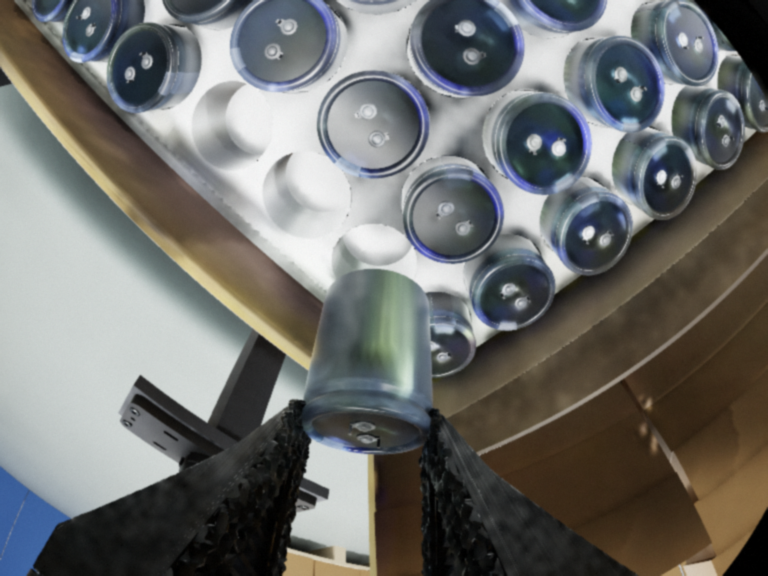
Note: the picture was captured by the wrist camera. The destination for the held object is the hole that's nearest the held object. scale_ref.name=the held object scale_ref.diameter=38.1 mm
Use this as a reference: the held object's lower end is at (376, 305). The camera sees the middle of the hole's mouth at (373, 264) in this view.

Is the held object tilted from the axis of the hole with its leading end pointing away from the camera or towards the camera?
Towards

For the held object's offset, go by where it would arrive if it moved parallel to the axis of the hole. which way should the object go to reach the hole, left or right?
left

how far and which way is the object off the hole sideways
3.2 mm right

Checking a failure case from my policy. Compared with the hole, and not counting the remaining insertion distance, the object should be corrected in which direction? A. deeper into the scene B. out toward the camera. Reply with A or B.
A

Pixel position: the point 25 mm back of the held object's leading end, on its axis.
(371, 362)

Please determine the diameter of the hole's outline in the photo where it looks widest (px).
86

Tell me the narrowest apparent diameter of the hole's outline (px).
75

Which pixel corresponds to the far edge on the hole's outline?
(369, 299)

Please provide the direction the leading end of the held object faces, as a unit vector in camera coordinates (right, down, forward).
[0.05, -0.71, 0.71]

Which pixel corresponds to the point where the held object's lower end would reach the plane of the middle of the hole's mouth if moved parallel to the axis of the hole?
(381, 261)
